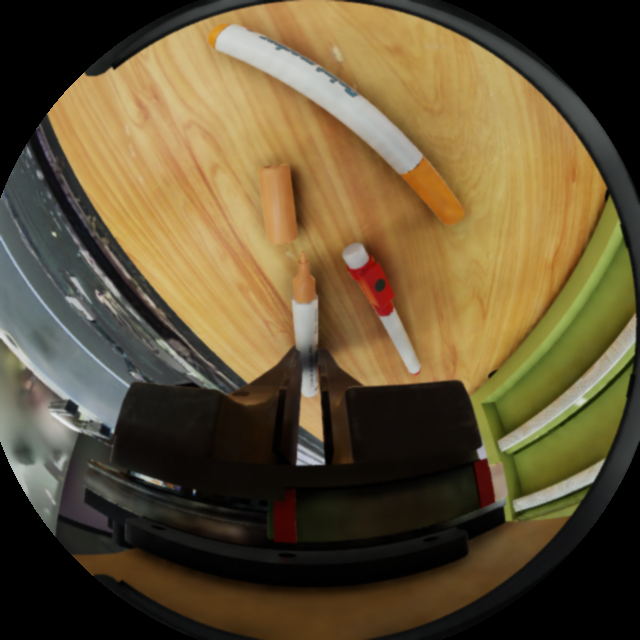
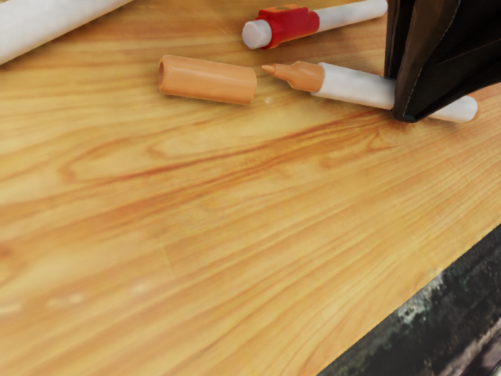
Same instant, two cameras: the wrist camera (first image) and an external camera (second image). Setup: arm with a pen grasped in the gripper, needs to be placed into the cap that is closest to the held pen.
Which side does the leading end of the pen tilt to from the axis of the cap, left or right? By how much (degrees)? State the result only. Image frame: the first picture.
right, 4 degrees
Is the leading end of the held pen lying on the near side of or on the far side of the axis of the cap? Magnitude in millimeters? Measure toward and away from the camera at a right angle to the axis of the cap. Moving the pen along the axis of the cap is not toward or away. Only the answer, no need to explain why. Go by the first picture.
near side, 4 mm
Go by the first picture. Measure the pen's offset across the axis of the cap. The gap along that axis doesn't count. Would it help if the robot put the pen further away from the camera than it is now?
Yes
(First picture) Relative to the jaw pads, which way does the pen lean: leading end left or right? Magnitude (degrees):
0 degrees
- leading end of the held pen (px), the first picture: (302, 251)
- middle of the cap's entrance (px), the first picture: (282, 238)
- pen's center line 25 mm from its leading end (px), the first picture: (304, 298)
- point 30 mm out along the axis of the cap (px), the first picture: (291, 294)
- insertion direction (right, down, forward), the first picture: [-0.06, -0.73, -0.69]
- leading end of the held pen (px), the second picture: (260, 67)
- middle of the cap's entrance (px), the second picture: (249, 86)
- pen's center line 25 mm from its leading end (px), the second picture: (318, 79)
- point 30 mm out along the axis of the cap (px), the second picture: (318, 96)
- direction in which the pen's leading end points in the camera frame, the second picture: [-0.92, -0.06, -0.40]
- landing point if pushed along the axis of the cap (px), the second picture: (247, 64)
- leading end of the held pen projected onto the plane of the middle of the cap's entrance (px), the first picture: (301, 239)
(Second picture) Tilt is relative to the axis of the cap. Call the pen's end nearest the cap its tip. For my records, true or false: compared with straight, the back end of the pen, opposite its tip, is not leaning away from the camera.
True
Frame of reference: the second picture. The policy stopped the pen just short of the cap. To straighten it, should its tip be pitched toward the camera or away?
Its tip should be pitched toward the camera.
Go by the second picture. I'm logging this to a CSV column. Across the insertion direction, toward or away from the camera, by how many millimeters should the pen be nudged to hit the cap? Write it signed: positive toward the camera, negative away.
4
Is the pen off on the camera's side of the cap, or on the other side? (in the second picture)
the other side
